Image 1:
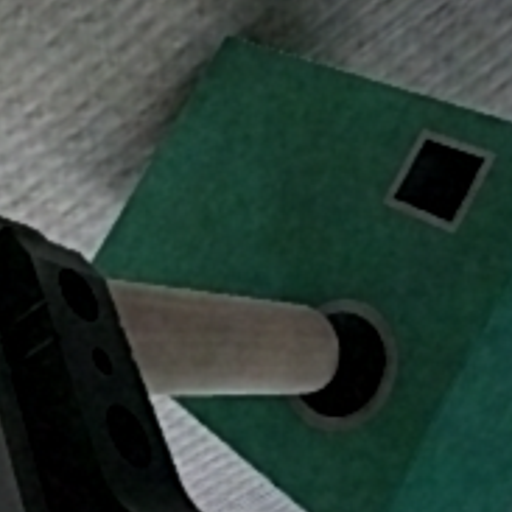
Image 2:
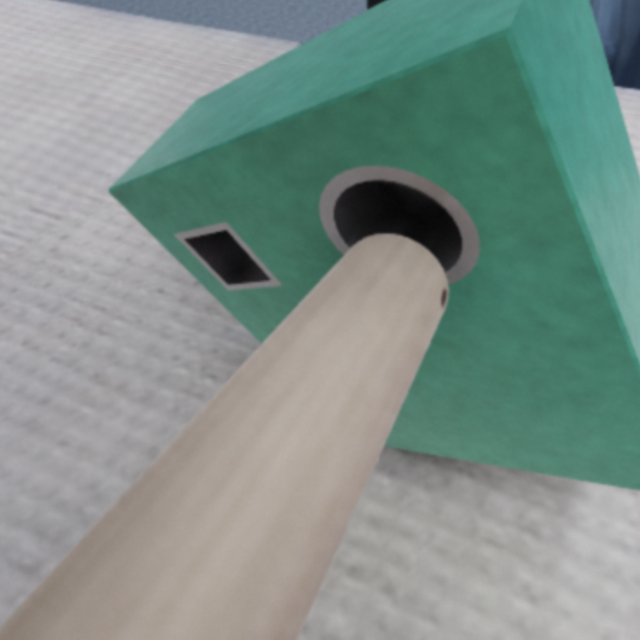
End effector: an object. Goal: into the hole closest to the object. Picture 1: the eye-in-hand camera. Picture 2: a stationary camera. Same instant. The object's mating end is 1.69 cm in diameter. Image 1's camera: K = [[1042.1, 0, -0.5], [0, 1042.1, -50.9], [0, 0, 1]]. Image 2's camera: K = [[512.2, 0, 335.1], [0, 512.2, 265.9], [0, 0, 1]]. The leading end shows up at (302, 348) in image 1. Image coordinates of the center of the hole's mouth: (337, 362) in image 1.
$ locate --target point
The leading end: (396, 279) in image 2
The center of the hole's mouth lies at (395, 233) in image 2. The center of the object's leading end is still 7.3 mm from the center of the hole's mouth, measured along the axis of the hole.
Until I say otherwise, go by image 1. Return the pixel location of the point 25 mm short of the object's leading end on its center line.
(249, 345)

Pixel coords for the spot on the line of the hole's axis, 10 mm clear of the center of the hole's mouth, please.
(309, 344)

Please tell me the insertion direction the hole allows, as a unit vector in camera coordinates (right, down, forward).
[0.72, 0.55, 0.43]

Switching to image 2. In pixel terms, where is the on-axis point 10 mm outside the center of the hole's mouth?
(373, 279)

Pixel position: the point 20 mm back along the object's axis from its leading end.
(348, 352)

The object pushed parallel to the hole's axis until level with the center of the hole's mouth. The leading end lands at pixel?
(411, 246)

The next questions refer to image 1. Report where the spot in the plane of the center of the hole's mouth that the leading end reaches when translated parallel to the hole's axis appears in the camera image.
(323, 361)

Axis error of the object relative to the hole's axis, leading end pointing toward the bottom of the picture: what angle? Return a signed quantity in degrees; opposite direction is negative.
-11.3

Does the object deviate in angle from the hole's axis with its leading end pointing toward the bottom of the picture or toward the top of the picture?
up

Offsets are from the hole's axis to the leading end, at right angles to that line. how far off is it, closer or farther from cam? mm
farther, 3.2 mm

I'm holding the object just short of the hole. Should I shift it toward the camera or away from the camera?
I should shift it toward the camera.

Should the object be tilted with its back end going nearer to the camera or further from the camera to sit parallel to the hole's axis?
further
